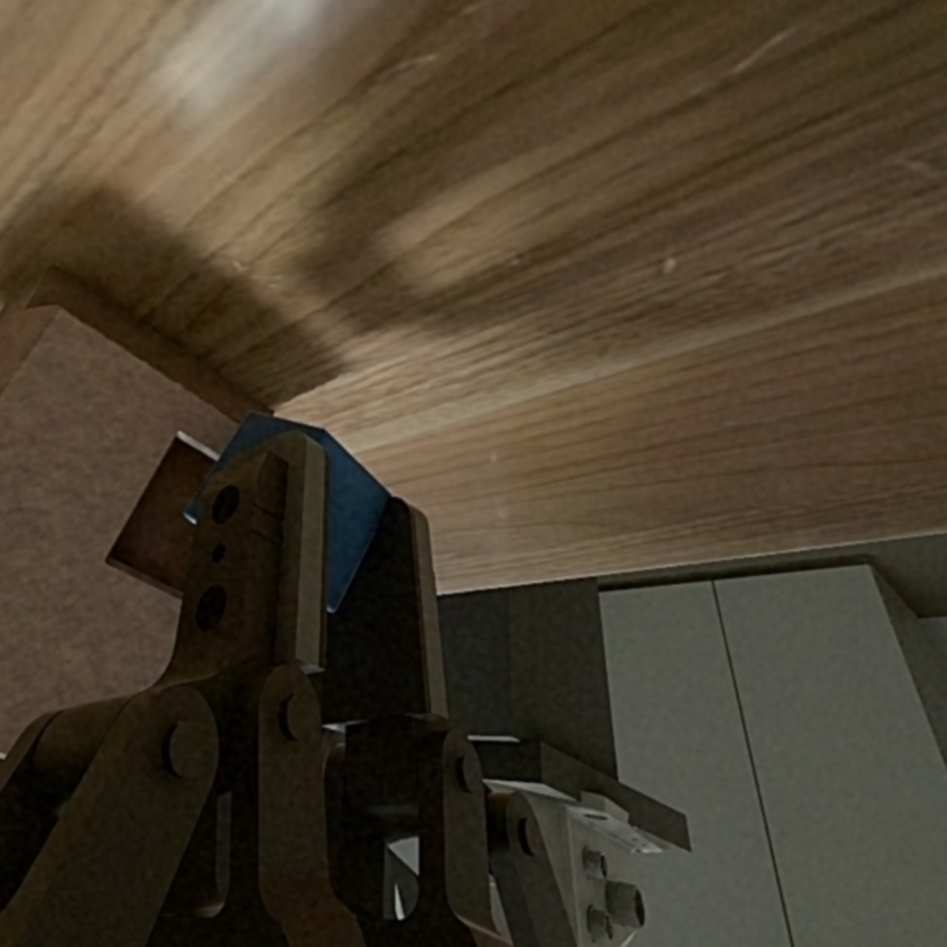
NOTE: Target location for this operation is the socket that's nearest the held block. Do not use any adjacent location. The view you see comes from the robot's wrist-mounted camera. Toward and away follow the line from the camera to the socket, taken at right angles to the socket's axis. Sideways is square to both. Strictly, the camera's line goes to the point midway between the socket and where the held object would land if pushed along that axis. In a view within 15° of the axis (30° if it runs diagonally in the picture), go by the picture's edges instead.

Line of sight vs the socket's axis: 28 deg
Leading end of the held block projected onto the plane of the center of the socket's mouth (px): (238, 484)
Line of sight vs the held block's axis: 38 deg
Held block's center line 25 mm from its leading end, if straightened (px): (318, 515)
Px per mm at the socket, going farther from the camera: 4.0
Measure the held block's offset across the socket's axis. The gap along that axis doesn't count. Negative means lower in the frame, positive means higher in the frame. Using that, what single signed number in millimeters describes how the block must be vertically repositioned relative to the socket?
-11.1 mm
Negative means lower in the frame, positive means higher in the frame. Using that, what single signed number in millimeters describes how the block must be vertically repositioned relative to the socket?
-11.1 mm
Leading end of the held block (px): (253, 490)
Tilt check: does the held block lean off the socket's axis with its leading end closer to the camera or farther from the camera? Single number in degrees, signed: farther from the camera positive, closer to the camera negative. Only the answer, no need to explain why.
-7
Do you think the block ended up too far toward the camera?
No
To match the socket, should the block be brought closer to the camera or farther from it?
Closer
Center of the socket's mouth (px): (196, 523)
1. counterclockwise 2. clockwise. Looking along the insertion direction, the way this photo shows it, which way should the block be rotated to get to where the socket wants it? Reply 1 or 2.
1
